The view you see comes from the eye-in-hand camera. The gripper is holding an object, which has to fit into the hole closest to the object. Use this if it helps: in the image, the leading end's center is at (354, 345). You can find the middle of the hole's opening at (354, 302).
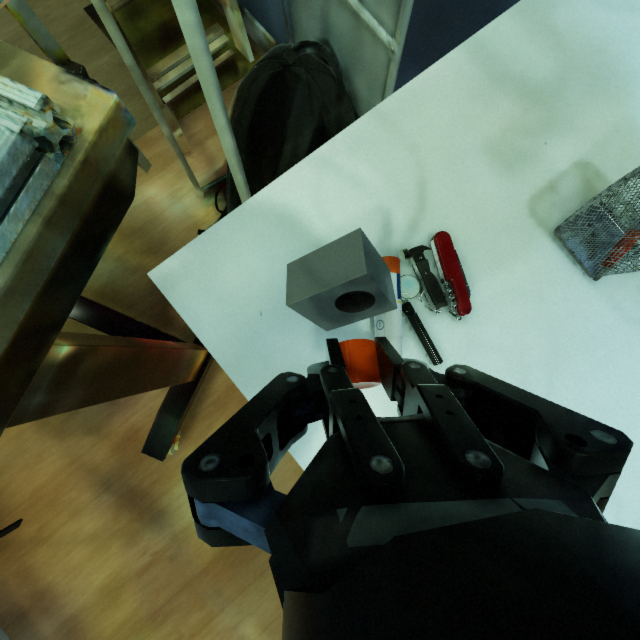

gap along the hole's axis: 32.1 mm
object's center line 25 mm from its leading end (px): (359, 385)
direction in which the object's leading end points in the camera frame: [-0.06, -0.92, 0.40]
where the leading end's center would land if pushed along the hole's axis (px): (349, 302)
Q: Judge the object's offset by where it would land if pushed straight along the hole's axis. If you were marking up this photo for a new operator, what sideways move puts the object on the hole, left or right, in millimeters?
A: Right, 3.4 mm
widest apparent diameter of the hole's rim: 41 px
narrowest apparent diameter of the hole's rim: 21 px
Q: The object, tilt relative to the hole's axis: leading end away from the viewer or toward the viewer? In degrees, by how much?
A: toward, 5.1°
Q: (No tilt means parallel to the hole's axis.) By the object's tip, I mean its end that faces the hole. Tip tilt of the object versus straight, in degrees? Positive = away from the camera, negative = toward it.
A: -5.1°
